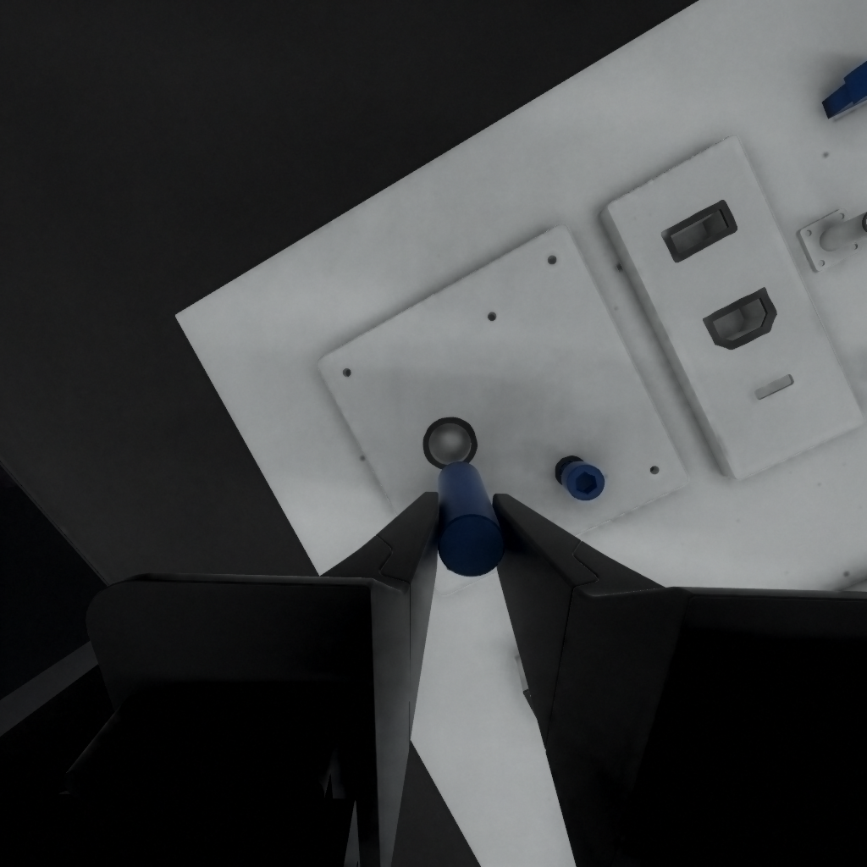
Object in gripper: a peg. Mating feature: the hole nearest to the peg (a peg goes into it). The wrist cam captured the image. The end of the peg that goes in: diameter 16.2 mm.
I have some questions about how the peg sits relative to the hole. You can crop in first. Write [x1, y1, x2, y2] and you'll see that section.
[340, 390, 550, 600]
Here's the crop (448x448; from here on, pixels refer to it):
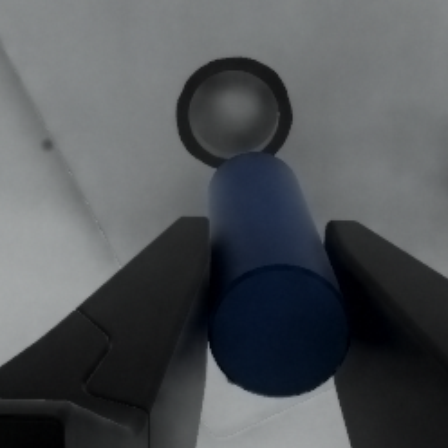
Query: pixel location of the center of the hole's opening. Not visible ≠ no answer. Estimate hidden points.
[233, 115]
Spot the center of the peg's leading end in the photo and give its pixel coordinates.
[253, 196]
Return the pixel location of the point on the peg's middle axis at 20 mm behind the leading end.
[261, 237]
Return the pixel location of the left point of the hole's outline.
[188, 115]
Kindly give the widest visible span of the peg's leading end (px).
94
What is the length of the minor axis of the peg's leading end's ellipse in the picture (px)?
89
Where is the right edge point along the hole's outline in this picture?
[279, 115]
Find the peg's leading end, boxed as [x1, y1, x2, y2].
[207, 151, 300, 240]
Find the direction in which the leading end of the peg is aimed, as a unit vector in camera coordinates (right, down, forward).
[0.01, -0.18, 0.98]
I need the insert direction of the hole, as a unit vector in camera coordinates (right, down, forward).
[0.07, -0.10, 0.99]
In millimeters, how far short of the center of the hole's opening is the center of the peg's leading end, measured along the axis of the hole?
Can't tell exactly from nearly end-on: about 10 to 27 mm. A side view would help.
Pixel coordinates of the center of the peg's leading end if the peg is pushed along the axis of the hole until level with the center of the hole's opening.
[253, 179]
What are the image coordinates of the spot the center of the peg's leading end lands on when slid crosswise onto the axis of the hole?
[231, 125]
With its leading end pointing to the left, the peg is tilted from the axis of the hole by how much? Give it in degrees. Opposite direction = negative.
3
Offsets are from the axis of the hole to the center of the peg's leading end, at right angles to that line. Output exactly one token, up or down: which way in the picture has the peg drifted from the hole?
down
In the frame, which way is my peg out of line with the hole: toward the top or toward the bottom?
bottom
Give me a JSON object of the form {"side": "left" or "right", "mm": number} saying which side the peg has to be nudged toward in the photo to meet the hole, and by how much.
{"side": "left", "mm": 3.9}
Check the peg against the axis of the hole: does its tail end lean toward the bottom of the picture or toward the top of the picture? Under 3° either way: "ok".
down
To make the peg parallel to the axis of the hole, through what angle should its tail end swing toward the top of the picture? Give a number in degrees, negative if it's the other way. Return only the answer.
5
